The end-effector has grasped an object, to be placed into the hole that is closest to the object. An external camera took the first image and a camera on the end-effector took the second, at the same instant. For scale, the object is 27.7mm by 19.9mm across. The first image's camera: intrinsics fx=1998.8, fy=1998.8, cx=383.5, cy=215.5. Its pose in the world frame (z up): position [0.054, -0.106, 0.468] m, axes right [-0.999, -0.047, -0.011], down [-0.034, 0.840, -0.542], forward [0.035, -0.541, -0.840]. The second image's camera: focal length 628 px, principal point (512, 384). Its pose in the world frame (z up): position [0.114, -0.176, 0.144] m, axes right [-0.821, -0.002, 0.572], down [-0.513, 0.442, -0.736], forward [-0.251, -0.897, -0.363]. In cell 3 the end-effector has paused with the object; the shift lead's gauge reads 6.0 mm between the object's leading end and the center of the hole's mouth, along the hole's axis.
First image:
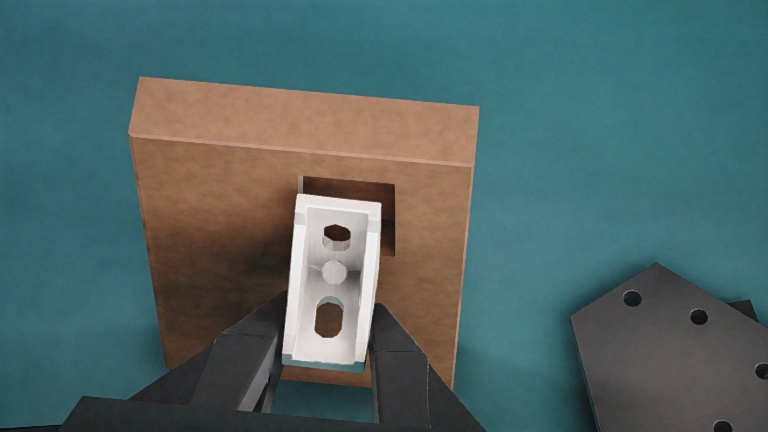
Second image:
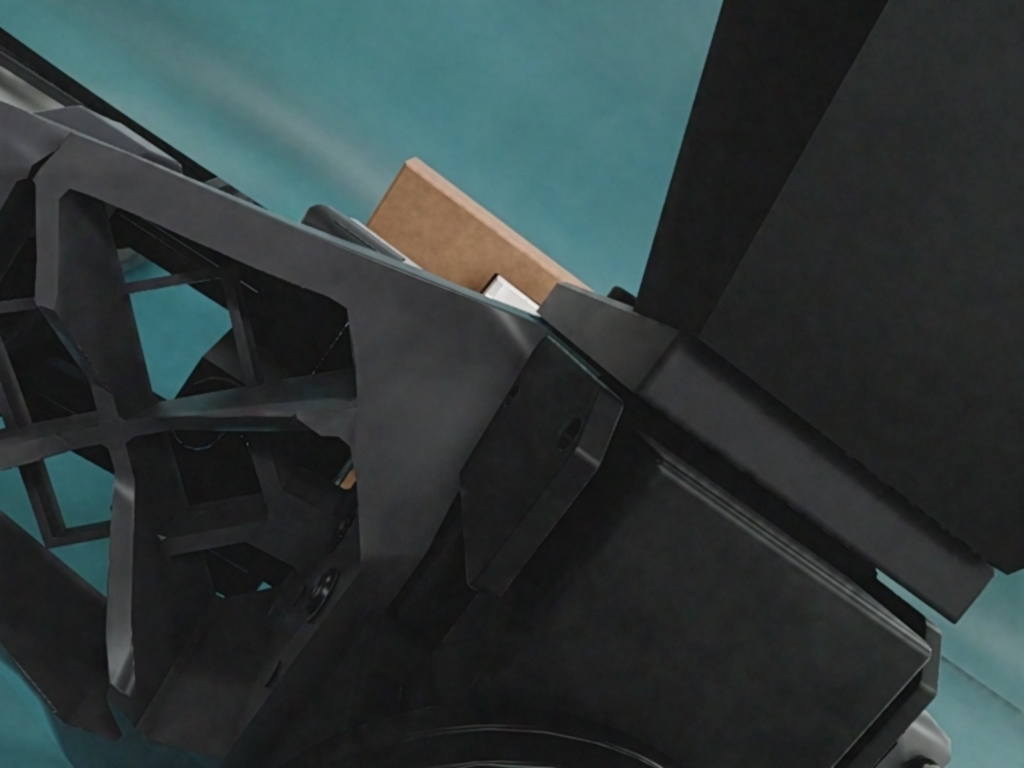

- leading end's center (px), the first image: (337, 232)
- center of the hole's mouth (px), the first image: (346, 217)
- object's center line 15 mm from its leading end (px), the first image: (330, 288)
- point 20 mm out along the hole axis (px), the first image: (336, 292)
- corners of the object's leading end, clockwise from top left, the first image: (294, 193), (383, 202), (378, 269), (293, 260)
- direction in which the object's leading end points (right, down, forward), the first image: [0.10, -0.83, 0.56]
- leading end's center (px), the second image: (494, 331)
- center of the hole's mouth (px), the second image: (494, 333)
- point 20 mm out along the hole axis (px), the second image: (489, 358)
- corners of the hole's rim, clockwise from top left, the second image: (493, 271), (556, 316), (495, 391), (435, 350)
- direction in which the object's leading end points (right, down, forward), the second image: [0.03, -0.40, 0.92]
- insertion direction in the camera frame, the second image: [0.04, -0.42, 0.91]
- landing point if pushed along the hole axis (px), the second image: (496, 324)
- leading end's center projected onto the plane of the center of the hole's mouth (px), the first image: (340, 210)

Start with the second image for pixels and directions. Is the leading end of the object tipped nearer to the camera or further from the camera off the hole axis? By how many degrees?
further, 1°

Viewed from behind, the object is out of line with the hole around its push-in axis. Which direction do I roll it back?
Counterclockwise

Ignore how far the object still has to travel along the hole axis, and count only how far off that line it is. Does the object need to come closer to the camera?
No.

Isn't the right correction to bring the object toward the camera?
No
